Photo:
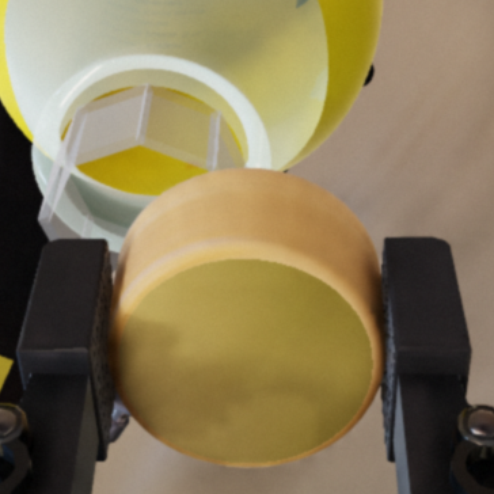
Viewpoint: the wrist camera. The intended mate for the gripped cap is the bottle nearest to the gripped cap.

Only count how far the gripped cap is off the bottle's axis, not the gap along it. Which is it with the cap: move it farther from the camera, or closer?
Move it closer to the camera, 1.0 mm.
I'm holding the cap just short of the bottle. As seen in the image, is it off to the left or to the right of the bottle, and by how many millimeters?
To the right, 13.4 mm
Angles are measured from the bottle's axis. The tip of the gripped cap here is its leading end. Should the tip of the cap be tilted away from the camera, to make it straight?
No
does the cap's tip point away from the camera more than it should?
yes
